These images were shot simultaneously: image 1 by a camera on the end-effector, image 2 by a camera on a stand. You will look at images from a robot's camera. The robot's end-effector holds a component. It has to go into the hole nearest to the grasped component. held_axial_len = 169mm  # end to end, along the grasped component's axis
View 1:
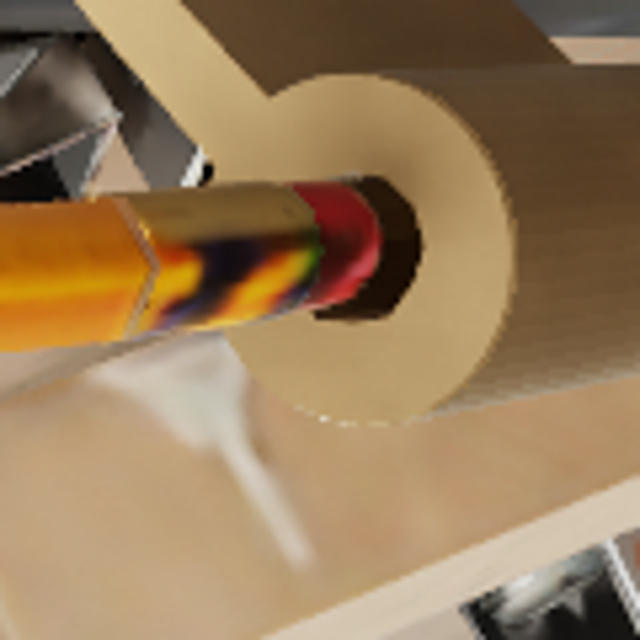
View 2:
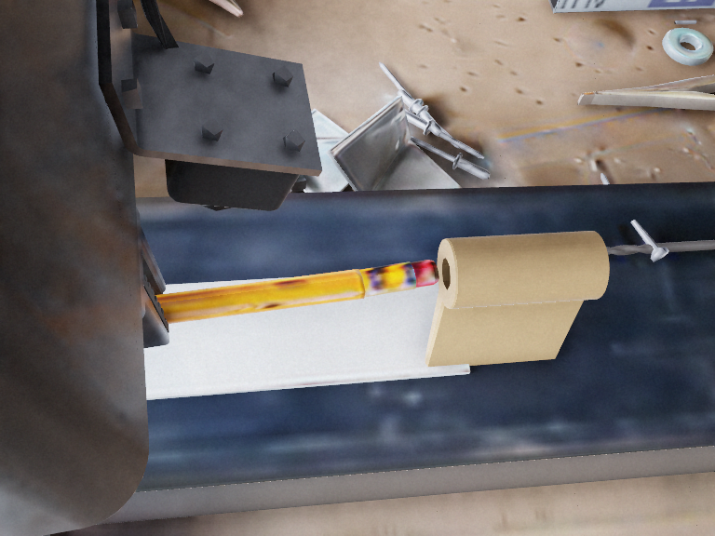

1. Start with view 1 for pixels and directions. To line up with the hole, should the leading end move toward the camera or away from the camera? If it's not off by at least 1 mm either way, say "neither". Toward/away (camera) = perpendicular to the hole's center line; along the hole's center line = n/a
neither
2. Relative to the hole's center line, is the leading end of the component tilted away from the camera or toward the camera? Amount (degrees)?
5 degrees toward
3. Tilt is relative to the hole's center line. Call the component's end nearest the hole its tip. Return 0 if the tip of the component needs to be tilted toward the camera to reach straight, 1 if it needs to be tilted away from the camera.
1
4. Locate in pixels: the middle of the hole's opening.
(351, 248)
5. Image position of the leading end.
(338, 242)
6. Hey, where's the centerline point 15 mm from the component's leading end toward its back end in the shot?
(187, 256)
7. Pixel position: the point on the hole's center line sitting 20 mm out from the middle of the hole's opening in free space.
(173, 268)
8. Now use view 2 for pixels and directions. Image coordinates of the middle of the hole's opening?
(446, 273)
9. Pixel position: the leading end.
(436, 271)
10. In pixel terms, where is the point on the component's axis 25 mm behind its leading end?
(353, 283)
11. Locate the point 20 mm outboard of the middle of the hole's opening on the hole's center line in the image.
(379, 277)
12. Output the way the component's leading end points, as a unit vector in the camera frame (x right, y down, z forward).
[0.98, -0.14, 0.15]
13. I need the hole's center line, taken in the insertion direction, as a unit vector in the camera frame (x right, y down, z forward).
[0.99, -0.06, 0.15]
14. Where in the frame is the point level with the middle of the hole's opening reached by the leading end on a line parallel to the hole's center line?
(445, 271)
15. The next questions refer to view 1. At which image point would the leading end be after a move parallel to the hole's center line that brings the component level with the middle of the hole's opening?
(361, 239)
